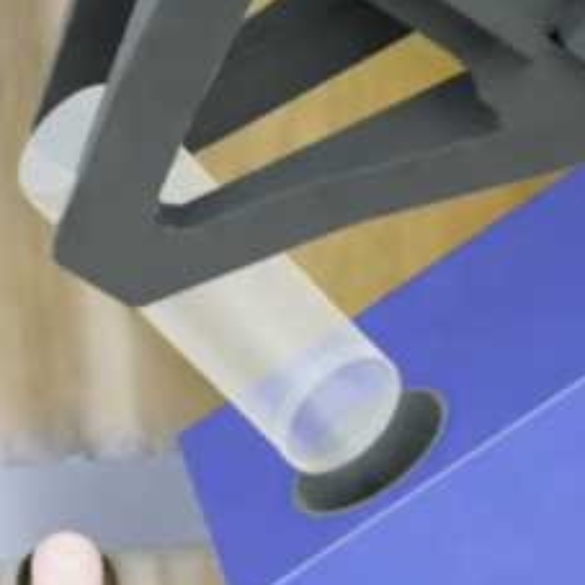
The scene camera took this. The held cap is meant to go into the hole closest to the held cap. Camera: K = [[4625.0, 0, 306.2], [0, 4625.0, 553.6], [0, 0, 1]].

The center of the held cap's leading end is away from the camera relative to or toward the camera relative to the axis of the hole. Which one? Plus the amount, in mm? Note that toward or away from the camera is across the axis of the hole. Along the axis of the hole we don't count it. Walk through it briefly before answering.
Leading end at (343, 414), hole at (369, 450)
Gap along the axis ≈ 9.3 mm
Pushed straight in, it lands at (379, 465)
Its miss has a component of 17.9 px toward the camera
Scale that way ≈ 3.12 px/mm
Offset = 17.9 / 3.12 = 5.7 mm
Answer: 5.7 mm toward
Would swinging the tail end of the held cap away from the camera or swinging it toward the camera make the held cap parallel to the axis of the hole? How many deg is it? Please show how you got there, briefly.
If it were straight, the held cap would be seen about 65° from end-on
It's seen about 57° from end-on
Its tail end leans 65 - 57 = 8° toward the camera, so its leading end points away from the camera
Answer: 8 degrees away
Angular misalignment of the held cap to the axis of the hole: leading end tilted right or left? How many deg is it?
7 degrees right
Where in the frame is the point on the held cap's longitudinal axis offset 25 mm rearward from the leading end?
(231, 300)
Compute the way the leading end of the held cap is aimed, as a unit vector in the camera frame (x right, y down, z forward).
[0.59, 0.58, 0.56]
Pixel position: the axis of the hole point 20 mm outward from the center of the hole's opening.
(289, 342)
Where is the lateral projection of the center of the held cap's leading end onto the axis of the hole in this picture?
(332, 400)
